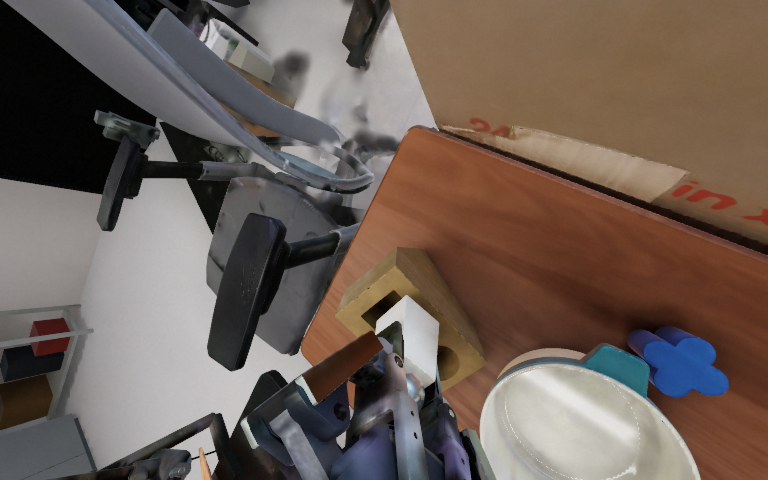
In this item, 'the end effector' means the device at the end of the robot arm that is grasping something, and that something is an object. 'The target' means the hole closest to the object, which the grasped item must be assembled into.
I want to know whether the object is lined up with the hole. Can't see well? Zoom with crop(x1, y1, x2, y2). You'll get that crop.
crop(310, 210, 490, 390)
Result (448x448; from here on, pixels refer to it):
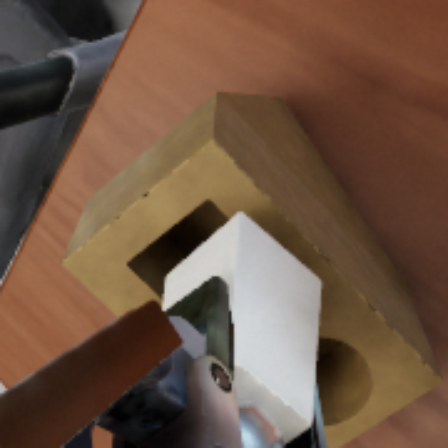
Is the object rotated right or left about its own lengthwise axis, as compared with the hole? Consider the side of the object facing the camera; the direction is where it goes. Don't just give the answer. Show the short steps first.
Across its leading end, its midline runs from (201, 242) to (282, 312)
Matched to the hole, that would run from (205, 239) to (279, 314)
So it's rolled about 5° left
=> Left
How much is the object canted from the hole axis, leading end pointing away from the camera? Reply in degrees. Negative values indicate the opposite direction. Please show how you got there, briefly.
If it were straight, the object would be seen about 33° from end-on
It's seen about 36° from end-on
Its tail end leans 36 - 33 = 3° away from the camera, so its leading end points toward the camera
=> -3
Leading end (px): (242, 277)
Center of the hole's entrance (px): (204, 269)
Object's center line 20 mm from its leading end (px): (239, 319)
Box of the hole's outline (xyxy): [125, 197, 284, 337]
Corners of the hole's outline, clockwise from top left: (125, 263), (208, 197), (284, 275), (200, 337)
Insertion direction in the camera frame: [0.07, -0.29, 0.95]
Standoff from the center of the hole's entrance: 5.6 mm
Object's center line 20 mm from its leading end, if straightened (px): (243, 316)
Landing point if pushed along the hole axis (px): (242, 267)
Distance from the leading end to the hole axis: 12.5 mm
